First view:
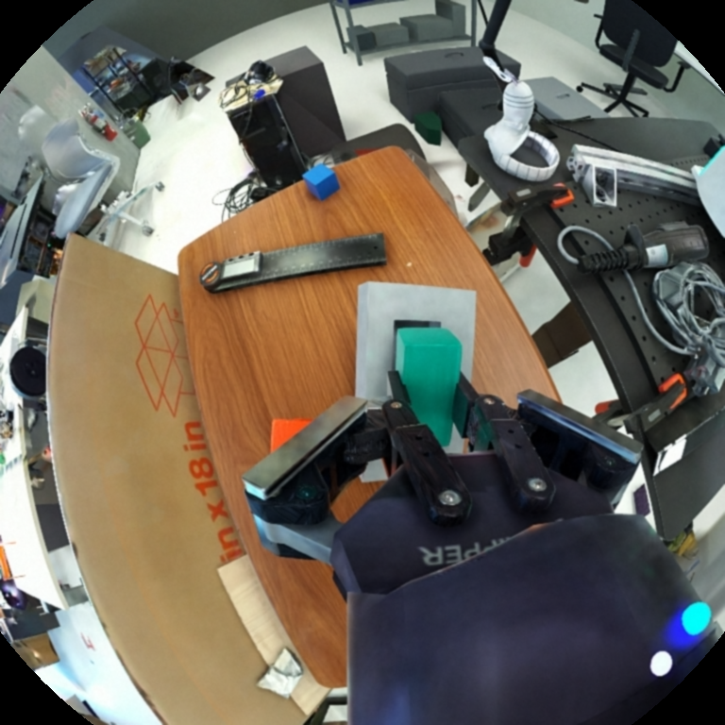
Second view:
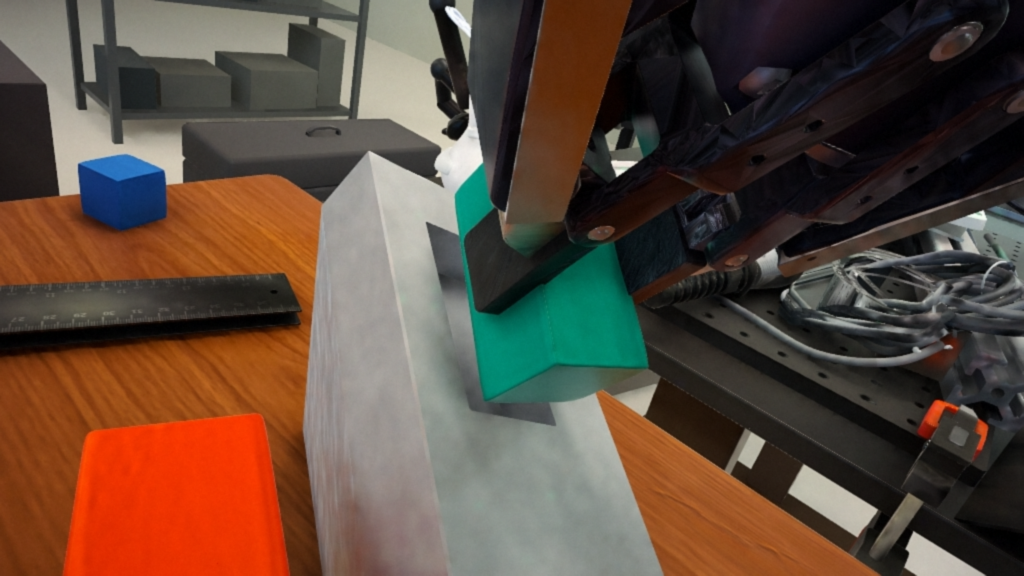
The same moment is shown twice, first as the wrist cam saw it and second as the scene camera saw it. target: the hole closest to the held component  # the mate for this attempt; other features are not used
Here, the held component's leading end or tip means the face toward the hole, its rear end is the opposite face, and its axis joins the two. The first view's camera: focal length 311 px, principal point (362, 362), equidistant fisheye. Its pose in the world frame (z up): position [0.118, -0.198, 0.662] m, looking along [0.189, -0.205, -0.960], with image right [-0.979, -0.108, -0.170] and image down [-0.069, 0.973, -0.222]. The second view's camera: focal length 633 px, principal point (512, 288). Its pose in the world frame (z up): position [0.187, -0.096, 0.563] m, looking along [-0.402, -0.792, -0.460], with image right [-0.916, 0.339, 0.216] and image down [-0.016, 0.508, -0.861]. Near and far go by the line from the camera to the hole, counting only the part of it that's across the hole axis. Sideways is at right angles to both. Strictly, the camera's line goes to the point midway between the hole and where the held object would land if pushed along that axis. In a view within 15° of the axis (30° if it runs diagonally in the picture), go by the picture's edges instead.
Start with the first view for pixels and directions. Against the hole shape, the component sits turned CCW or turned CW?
CCW
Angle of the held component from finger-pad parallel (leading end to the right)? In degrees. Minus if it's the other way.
0.0
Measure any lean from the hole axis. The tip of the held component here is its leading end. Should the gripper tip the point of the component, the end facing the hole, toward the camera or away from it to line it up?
Toward the camera
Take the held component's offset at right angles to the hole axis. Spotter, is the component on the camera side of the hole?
Yes
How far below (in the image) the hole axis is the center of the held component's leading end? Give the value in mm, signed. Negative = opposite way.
2
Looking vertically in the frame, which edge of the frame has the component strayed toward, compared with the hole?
The bottom edge
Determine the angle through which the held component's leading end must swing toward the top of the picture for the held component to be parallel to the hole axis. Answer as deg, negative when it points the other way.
-17.3
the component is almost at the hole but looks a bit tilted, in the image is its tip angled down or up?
its tip is angled up.
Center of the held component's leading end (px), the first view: (419, 377)
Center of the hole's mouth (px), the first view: (415, 371)
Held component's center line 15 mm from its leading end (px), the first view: (424, 388)
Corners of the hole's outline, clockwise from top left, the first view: (393, 319), (441, 321), (434, 417), (388, 421)
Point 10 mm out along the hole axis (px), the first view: (422, 374)
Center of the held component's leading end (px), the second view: (511, 295)
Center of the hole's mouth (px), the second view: (487, 319)
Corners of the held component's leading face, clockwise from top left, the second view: (450, 192), (534, 210), (574, 403), (482, 403)
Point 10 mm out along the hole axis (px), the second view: (511, 299)
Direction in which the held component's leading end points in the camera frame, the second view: [-0.55, 0.41, 0.72]
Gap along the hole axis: 12 mm
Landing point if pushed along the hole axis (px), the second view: (481, 320)
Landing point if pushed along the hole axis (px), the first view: (411, 373)
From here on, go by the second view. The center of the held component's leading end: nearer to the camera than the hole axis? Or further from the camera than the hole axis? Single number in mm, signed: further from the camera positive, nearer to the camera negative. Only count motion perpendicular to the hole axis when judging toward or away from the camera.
-3
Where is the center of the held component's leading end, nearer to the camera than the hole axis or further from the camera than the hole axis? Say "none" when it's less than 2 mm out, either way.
Nearer
